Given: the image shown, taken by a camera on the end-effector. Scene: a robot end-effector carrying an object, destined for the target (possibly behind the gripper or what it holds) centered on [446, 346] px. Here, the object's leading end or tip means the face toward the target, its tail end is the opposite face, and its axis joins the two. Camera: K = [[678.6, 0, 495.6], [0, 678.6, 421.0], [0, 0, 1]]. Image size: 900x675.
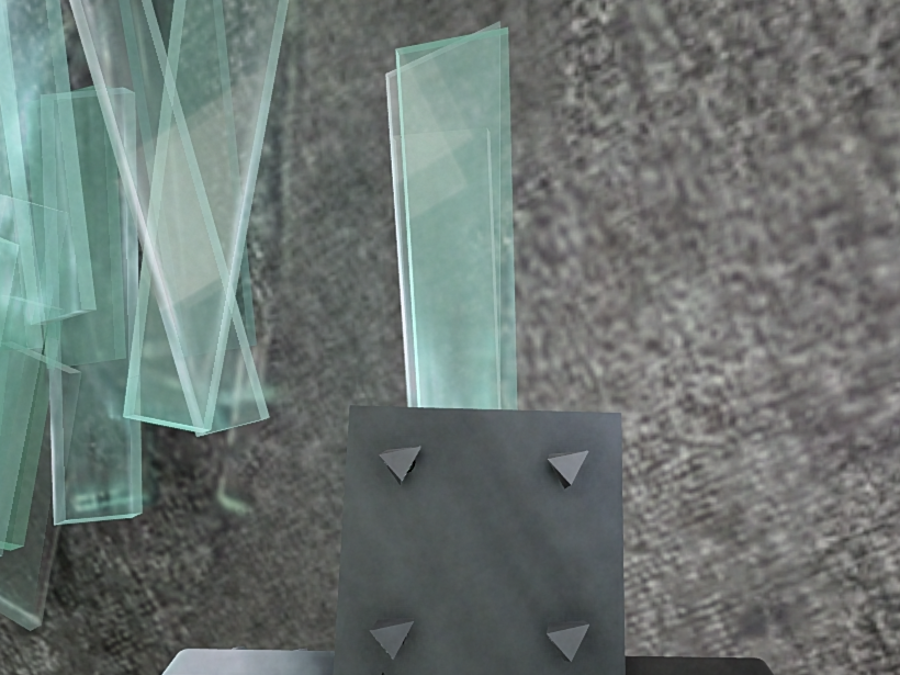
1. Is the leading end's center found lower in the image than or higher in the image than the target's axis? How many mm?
higher, 5.2 mm

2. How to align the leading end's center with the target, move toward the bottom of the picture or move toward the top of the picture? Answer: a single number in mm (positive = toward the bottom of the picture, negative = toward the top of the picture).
5.2

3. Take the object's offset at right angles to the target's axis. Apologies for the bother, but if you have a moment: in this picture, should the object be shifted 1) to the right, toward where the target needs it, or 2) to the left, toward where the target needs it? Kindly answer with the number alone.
2

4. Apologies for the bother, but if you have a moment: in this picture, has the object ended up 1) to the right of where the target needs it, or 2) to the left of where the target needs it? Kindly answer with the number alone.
1

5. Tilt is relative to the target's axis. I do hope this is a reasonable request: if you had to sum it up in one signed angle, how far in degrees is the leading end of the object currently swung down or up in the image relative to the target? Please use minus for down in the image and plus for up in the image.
-2°
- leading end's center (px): [468, 326]
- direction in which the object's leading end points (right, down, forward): [0.16, -0.13, 0.98]

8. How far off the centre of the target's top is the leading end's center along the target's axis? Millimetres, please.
Can't tell exactly when looking along the axis: about 6 to 24 mm. A look from the side would settle it.
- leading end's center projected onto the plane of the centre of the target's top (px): [476, 325]
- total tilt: 2 degrees
